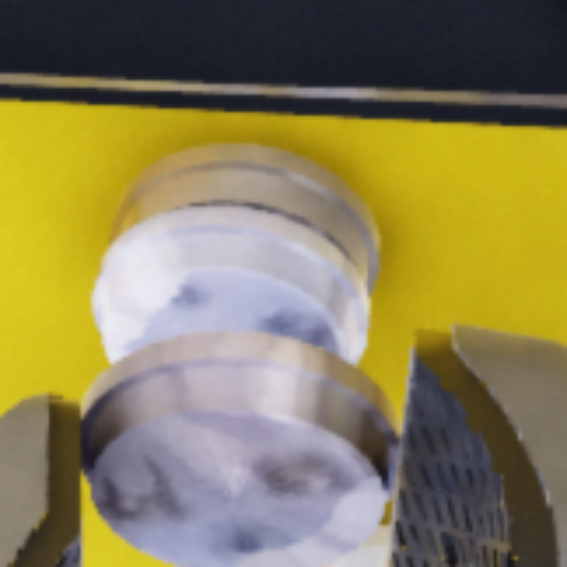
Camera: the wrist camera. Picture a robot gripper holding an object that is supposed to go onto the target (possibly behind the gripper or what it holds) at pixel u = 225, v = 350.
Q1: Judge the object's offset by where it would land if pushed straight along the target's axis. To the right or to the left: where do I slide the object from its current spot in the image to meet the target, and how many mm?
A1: To the left, 1.9 mm

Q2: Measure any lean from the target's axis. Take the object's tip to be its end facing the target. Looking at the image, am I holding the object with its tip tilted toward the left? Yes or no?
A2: Yes

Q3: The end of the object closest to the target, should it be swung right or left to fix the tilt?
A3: It should be swung right.

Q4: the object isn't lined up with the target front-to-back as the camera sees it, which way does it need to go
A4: back, away from the camera

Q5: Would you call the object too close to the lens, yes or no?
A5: Yes
